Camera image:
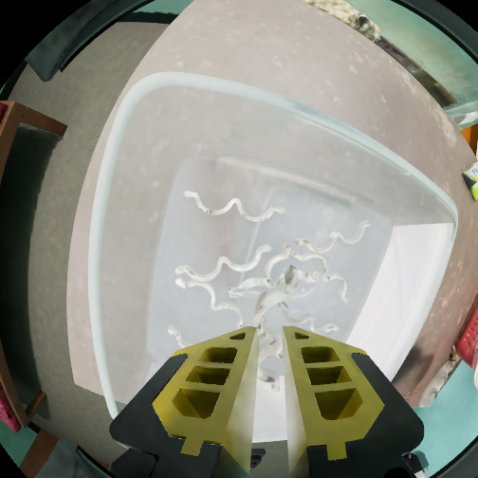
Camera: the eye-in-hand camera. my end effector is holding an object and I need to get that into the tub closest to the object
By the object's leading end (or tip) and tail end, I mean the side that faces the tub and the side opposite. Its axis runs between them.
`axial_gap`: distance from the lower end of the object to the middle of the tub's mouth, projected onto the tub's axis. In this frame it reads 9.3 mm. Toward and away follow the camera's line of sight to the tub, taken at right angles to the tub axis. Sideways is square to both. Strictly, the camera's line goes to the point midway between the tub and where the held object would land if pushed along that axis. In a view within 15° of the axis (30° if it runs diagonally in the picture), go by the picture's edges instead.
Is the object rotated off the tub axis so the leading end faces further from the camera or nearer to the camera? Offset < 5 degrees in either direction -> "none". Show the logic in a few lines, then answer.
Leading end at [269, 336]
10 mm back along its center line: [270, 352]
If it were straight, that would be at [275, 349]
The difference has a component of 0.9 px further from the camera
At about 1.67 px/mm, that's 0.9 / 1.67 = 0.5 mm
Its tail end leans asin(0.5 / 10) = 3° that way, so its leading end points nearer to the camera
=> none
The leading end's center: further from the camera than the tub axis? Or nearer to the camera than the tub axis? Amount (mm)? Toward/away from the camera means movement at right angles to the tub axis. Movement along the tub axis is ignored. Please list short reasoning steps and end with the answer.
Leading end at [269, 336], tub at [304, 337]
Gap along the axis ≈ 9.3 mm
Pushed straight in, it lands at [265, 326]
Its miss has a component of 28.4 px nearer to the camera
Scale that way ≈ 1.43 px/mm
Offset = 28.4 / 1.43 = 19.9 mm
=> 19.9 mm nearer
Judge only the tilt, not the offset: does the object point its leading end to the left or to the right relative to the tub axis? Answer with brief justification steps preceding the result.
Leading end at [269, 336]
10 mm back along its center line: [270, 352]
If it were straight, that would be at [275, 349]
The difference has a component of 6.0 px to the left
At about 2.25 px/mm, that's 6.0 / 2.25 = 2.7 mm
Its tail end leans asin(2.7 / 10) = 16° that way, so its leading end points to the right
=> Right
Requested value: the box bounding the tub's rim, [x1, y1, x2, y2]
[122, 80, 459, 424]
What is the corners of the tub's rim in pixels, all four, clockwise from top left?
[138, 80], [459, 212], [360, 421], [122, 424]
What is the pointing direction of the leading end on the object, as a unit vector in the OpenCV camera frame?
[0.01, -0.45, 0.89]
